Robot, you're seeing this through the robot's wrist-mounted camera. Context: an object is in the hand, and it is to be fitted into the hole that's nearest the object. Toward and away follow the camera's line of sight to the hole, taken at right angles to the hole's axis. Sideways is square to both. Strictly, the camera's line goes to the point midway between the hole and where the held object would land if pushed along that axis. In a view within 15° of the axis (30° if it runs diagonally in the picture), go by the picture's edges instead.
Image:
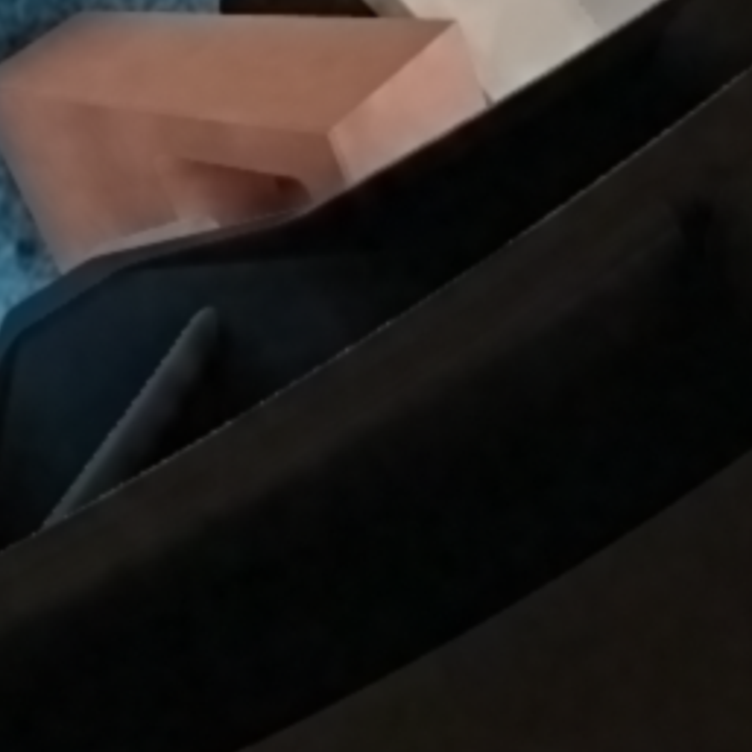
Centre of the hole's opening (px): (263, 265)
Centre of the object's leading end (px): (225, 304)
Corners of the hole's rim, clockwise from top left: (148, 152), (303, 177), (384, 381), (231, 335)
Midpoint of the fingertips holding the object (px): (130, 369)
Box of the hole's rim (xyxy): [148, 152, 384, 381]
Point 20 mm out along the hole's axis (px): (131, 377)
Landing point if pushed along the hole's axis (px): (268, 267)

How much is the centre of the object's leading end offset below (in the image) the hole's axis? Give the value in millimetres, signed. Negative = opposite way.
+0.5

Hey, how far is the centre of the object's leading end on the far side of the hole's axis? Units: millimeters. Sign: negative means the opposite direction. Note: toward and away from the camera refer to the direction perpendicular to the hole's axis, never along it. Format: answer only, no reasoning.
-0.6

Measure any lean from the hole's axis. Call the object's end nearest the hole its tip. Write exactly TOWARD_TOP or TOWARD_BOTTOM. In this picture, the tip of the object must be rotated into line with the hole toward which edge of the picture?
TOWARD_BOTTOM

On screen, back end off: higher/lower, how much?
Lower, 11°

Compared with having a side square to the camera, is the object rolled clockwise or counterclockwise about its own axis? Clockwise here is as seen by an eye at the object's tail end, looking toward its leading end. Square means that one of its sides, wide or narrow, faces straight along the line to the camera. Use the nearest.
Clockwise

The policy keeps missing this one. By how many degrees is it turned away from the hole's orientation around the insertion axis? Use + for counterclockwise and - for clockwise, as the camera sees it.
19°

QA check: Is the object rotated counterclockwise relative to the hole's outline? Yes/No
Yes
